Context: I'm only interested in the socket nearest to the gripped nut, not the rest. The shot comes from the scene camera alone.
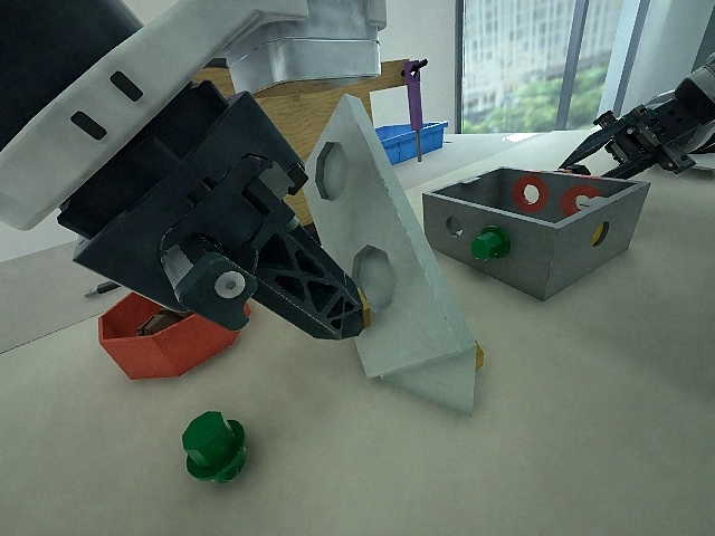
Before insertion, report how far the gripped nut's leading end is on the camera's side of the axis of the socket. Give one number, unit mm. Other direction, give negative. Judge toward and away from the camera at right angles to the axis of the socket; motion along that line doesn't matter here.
-12.7

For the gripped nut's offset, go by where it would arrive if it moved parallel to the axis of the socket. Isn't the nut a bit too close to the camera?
No

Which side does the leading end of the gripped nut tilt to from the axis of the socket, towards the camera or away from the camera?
Towards

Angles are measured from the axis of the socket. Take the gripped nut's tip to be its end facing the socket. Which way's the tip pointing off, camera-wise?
Toward the camera.

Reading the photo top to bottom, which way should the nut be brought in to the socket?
Toward the top

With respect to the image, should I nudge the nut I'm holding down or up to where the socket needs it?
up

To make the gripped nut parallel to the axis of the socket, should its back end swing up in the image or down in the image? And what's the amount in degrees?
Up, 13°

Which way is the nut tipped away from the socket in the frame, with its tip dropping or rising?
rising
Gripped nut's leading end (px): [353, 305]
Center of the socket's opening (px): [371, 278]
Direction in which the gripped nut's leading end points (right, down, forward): [0.77, -0.32, 0.55]
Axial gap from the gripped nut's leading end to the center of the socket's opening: 4.7 mm
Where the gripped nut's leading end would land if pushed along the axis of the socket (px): [360, 304]
